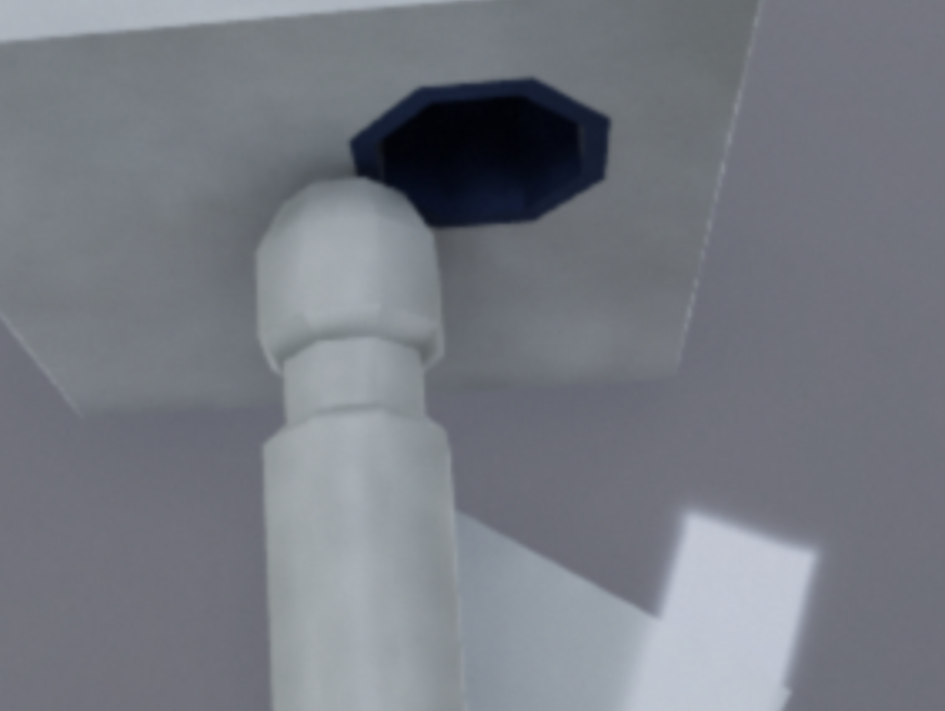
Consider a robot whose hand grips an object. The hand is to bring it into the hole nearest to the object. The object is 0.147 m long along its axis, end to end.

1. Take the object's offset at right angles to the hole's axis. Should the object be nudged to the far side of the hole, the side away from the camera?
No
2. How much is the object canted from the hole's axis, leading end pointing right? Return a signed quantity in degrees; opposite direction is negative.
-1
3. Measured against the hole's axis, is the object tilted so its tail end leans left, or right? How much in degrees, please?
1° right
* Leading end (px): (346, 208)
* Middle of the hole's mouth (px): (480, 160)
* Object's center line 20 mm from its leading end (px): (360, 484)
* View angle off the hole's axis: 58°
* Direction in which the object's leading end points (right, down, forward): [-0.05, -0.98, 0.19]
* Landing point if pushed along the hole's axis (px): (345, 185)
